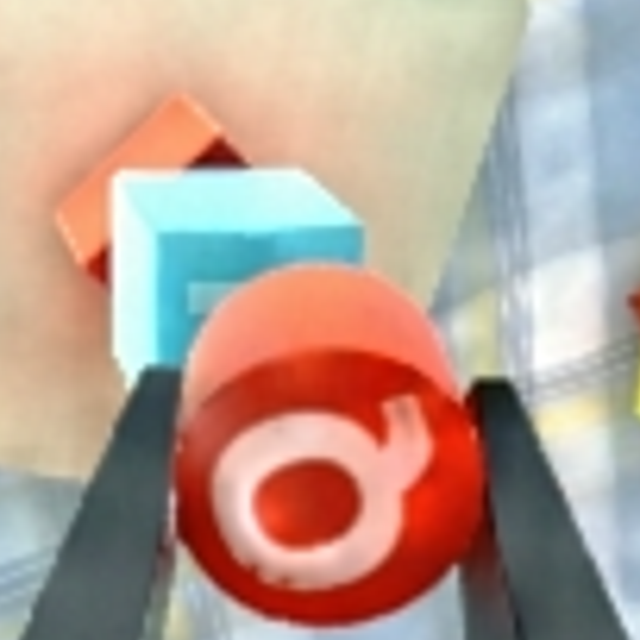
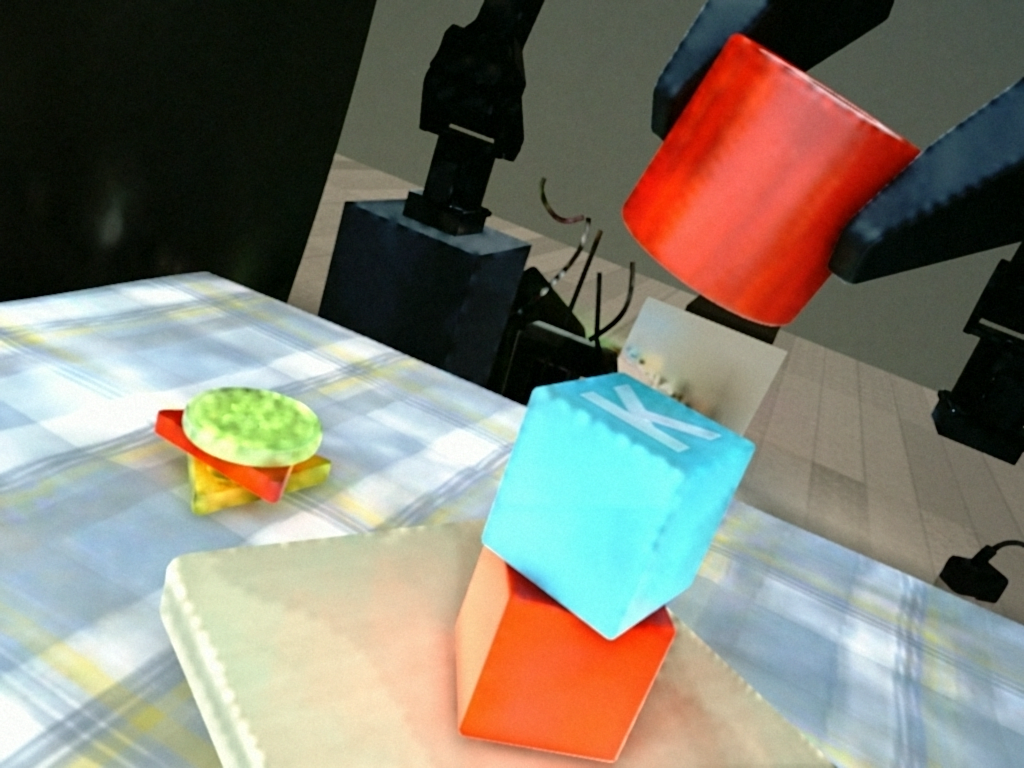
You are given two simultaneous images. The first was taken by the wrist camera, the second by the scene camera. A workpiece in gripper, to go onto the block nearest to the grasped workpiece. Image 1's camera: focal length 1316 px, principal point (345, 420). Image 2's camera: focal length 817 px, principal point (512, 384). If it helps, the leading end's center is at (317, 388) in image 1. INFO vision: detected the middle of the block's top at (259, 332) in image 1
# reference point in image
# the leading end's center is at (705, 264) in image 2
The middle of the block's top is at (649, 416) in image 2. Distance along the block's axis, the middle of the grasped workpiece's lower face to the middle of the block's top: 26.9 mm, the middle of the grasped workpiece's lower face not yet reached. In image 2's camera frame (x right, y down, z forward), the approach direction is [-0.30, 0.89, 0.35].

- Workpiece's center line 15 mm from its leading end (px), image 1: (323, 440)
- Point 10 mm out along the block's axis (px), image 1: (279, 359)
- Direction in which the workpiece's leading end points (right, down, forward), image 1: [-0.06, -0.39, 0.92]
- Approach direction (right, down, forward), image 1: [-0.32, -0.41, 0.86]
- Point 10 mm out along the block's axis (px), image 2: (671, 361)
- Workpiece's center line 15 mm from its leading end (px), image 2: (767, 178)
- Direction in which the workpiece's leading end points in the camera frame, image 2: [-0.47, 0.74, 0.48]
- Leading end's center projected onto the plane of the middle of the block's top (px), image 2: (642, 419)
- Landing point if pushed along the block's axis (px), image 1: (257, 311)

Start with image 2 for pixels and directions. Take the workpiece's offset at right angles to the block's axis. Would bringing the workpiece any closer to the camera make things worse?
Yes

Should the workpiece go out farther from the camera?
Yes

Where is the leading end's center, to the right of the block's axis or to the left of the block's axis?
Left

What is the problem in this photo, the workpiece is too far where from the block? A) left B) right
A

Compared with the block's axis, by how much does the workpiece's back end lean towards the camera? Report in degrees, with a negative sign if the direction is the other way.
7

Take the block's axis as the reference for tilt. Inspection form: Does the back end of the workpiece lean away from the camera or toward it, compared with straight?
The back end leans 7° toward the camera.
